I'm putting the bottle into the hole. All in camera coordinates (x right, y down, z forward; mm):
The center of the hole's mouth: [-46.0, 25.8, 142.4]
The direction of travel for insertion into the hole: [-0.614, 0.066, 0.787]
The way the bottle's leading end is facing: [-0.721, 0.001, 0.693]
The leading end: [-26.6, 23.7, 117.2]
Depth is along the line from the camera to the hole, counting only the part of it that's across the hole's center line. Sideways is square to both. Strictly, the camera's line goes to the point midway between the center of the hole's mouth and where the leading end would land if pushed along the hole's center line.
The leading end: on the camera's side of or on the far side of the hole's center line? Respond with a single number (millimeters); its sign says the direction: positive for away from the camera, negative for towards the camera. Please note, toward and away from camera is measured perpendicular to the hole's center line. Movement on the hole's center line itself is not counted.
0
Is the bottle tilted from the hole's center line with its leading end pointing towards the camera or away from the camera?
Towards
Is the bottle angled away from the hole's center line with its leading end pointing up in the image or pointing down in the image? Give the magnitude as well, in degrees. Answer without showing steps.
Up, 1°
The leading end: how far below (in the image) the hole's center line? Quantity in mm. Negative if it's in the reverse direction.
0
